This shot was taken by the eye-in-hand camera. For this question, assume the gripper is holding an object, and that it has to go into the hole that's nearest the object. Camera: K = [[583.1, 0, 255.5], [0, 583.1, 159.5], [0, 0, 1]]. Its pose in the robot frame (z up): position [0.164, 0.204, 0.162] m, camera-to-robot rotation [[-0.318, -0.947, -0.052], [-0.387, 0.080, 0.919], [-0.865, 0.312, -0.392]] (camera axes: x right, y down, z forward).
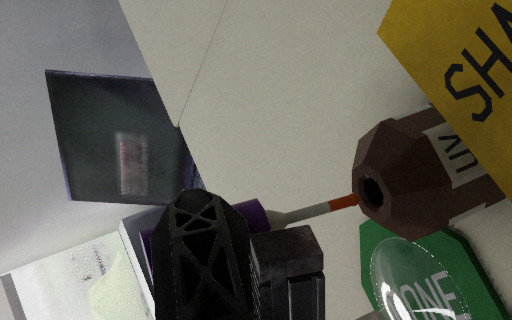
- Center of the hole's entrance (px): [370, 193]
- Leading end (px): [358, 198]
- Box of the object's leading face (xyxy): [355, 192, 361, 203]
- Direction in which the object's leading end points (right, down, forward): [0.94, -0.24, 0.25]
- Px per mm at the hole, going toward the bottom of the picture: 2.8

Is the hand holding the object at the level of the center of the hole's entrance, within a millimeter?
No
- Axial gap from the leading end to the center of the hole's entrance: 8 mm
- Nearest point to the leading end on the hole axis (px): [354, 200]

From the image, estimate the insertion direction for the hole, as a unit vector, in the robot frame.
[0.00, 0.00, -1.00]

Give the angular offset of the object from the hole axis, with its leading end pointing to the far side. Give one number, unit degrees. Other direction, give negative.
-8

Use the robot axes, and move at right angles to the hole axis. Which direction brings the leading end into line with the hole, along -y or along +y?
+y

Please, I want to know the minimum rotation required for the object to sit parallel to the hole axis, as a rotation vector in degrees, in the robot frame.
[9, -5, 0]

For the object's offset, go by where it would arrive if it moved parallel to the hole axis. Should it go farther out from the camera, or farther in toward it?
Farther out from the camera, 4 mm.

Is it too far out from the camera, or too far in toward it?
Too far in toward the camera, 4 mm.

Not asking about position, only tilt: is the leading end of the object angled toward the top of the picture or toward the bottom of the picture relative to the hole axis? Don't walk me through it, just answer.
Down

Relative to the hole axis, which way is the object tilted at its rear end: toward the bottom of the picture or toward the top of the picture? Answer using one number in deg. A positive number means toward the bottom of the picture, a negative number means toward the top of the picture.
-6

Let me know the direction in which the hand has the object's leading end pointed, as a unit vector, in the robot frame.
[-0.08, -0.15, -0.98]

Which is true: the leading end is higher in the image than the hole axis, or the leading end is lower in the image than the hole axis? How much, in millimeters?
0 mm
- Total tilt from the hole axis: 10 deg
